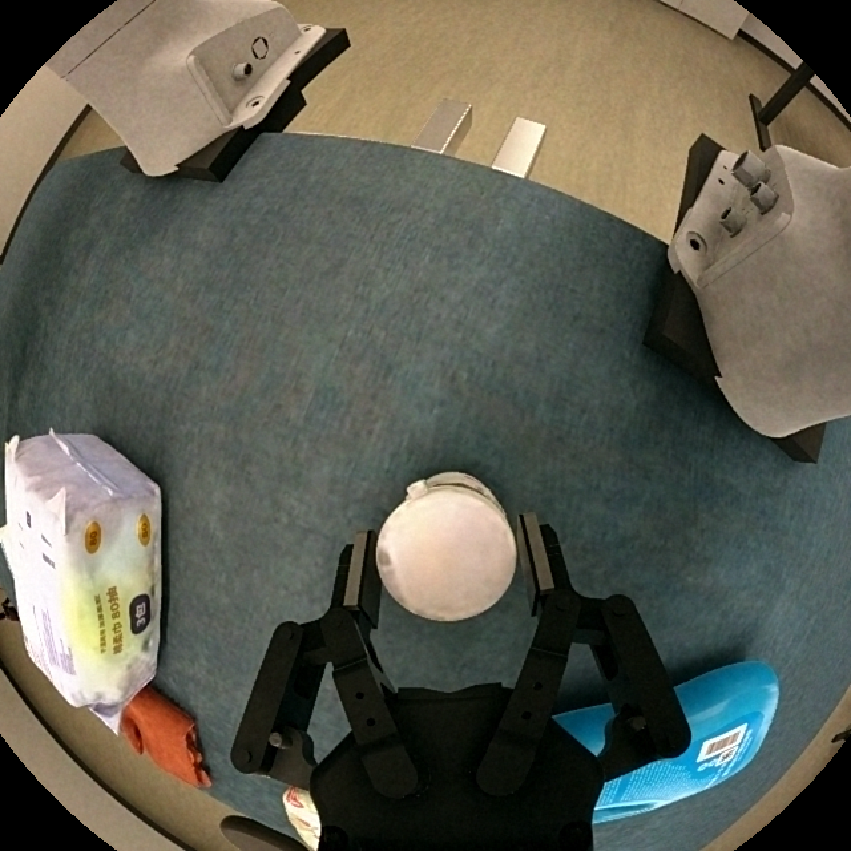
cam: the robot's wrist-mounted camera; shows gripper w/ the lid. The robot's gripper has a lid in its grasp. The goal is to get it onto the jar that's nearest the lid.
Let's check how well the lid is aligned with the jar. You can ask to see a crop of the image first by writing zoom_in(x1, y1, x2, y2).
zoom_in(370, 440, 580, 650)
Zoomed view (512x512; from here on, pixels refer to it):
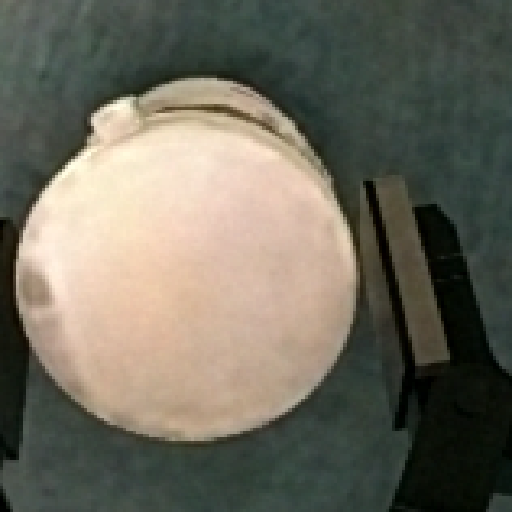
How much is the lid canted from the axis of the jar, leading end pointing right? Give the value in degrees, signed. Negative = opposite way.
2
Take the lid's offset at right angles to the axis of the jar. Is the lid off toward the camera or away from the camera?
away from the camera
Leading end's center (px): (189, 266)
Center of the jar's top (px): (196, 236)
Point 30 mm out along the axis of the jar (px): (192, 296)
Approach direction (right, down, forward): [0.08, 0.01, 1.00]
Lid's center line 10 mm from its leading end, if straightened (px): (188, 287)
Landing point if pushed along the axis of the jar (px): (191, 249)
